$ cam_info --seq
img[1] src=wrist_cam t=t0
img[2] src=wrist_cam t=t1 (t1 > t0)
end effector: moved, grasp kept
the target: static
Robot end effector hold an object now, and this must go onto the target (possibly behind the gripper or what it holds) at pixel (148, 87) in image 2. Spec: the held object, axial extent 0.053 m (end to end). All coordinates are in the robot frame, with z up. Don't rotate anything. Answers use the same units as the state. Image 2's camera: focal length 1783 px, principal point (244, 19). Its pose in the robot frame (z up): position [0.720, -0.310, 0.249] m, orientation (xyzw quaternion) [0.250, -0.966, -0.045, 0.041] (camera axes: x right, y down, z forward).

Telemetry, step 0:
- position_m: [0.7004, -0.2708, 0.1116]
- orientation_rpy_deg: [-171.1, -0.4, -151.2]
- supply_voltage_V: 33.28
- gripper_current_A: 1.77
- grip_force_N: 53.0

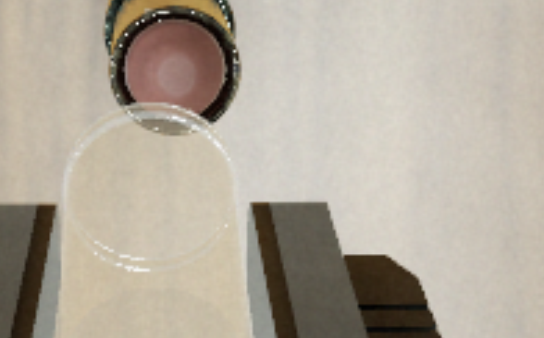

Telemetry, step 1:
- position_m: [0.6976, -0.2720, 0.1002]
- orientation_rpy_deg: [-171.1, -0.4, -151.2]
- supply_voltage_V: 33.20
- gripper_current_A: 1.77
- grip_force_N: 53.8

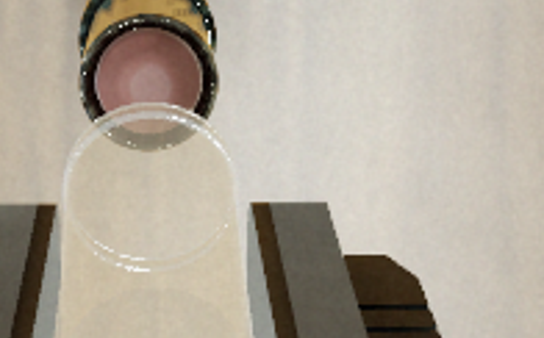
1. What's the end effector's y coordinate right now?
-0.2720

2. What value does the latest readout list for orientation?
[-171.1, -0.4, -151.2]
